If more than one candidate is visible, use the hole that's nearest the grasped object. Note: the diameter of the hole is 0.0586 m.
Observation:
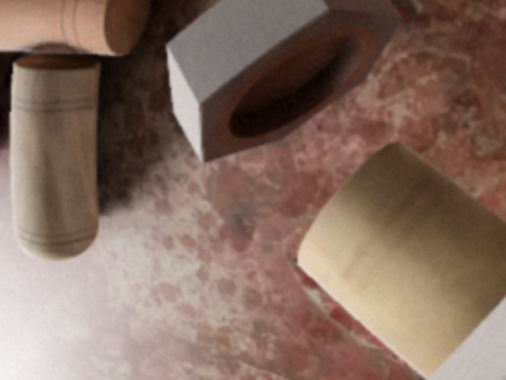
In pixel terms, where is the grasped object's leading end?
[349, 203]

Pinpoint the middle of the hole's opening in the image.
[298, 89]

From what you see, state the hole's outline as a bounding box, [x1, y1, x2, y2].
[229, 36, 365, 138]

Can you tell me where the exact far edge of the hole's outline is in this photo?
[310, 110]

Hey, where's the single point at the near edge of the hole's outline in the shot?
[282, 60]

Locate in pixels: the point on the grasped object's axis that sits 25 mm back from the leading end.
[403, 248]

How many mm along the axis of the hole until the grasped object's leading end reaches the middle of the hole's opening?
45.7 mm

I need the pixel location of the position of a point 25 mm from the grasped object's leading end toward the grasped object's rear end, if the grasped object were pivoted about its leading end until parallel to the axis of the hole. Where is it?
[389, 261]

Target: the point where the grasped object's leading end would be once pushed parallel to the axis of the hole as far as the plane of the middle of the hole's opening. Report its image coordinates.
[282, 100]

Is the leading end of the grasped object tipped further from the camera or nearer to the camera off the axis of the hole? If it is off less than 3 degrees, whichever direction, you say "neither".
Further

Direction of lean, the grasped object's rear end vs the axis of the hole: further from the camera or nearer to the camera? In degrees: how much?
5 degrees nearer
